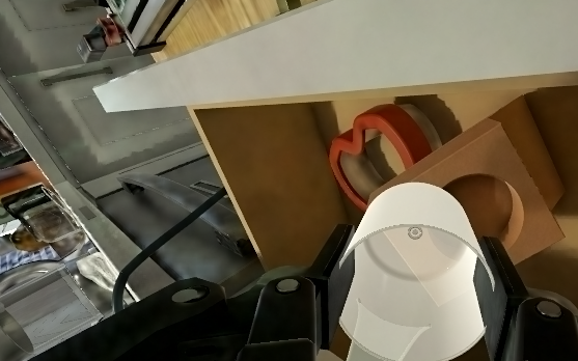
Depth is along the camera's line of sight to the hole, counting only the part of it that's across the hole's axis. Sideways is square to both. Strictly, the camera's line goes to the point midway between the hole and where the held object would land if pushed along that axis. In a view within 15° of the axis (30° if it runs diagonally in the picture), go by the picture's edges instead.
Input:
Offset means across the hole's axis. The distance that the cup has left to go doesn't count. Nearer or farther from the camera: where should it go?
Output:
farther

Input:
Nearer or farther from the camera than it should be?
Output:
nearer

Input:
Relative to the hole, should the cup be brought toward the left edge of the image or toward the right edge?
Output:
It should be brought toward the right edge.

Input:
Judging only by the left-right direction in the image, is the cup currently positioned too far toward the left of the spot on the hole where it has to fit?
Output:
Yes

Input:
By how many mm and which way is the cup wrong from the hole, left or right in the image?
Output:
27.1 mm left

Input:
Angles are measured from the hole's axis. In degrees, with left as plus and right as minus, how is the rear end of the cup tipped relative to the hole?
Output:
+3°
